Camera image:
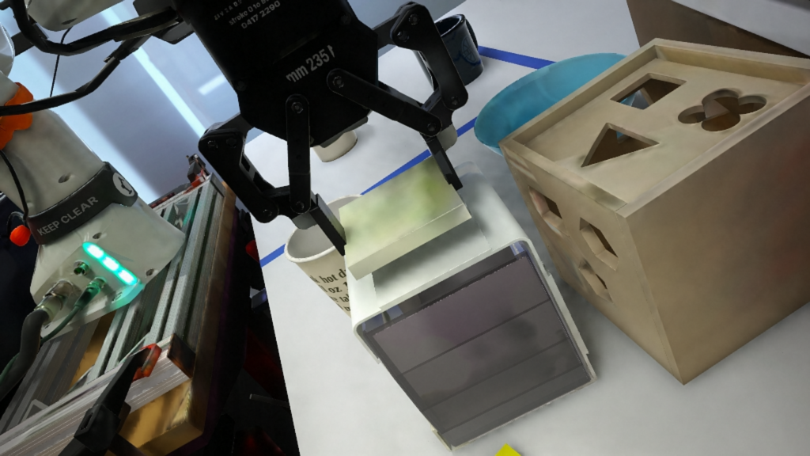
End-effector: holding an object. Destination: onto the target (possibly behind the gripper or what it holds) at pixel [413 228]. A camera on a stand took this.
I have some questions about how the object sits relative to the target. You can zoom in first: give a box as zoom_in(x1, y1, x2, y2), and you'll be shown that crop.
zoom_in(300, 110, 550, 360)
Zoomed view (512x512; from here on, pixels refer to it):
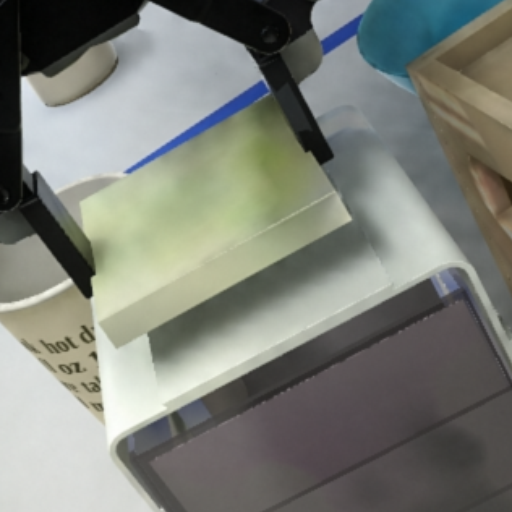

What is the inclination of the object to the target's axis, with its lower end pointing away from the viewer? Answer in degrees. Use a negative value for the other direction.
-1

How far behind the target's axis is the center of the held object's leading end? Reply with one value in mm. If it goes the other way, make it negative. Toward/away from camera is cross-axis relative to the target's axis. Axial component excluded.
-9.0

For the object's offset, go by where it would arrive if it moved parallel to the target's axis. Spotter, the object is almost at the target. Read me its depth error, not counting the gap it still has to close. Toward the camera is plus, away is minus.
+9.0 mm

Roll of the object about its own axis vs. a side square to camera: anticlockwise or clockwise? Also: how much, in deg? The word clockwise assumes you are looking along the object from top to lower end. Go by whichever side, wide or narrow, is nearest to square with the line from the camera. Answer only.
6 degrees clockwise

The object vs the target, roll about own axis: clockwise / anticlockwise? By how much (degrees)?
1 degree anticlockwise
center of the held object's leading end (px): [209, 222]
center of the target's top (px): [231, 243]
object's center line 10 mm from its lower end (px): [193, 198]
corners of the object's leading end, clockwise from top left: [95, 225], [285, 113], [352, 220], [117, 354]
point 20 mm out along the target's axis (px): [202, 196]
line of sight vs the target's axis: 60 degrees
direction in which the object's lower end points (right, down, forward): [0.48, 0.74, 0.48]
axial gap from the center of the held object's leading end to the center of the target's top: 15.7 mm
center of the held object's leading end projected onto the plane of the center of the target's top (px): [232, 259]
